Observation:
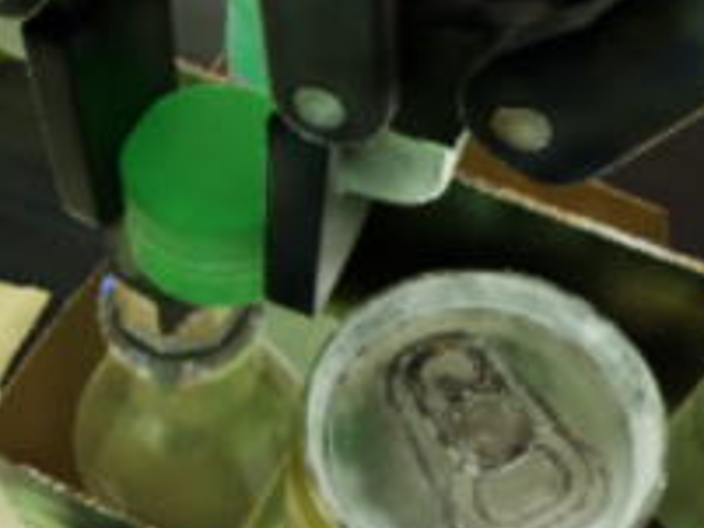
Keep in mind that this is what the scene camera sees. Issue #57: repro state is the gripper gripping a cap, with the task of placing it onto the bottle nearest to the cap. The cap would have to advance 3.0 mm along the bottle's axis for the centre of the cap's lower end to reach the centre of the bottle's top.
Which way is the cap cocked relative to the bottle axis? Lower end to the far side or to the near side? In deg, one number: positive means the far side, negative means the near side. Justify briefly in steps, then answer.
If it were straight, the cap would be seen about 35° from end-on
It's seen about 35° from end-on
Its upper end leans 35 - 35 = 0°
Final answer: 0

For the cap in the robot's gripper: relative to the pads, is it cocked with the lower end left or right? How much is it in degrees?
0 degrees

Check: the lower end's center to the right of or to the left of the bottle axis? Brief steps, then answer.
Lower end at [222, 234], bottle at [174, 243]
Gap along the axis ≈ 3.0 mm
Pushed straight on, it lands at [223, 246]
Its miss has a component of 48.7 px right
Scale that way ≈ 7.06 px/mm
Offset = 48.7 / 7.06 = 6.9 mm
Final answer: Right

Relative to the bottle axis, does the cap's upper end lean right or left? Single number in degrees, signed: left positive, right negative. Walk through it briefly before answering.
Lower end at [222, 234]
10 mm back along its center line: [220, 191]
If it were straight, that would be at [221, 191]
The difference has a component of 0.4 px left
At about 7.59 px/mm, that's 0.4 / 7.59 = 0.1 mm
Its upper end leans asin(0.1 / 10) = 1° that way, so its lower end points right
Final answer: 1
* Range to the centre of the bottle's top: 14.8 cm
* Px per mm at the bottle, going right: 7.0
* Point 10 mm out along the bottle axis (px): [169, 201]
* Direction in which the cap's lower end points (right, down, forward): [-0.08, 0.73, 0.68]
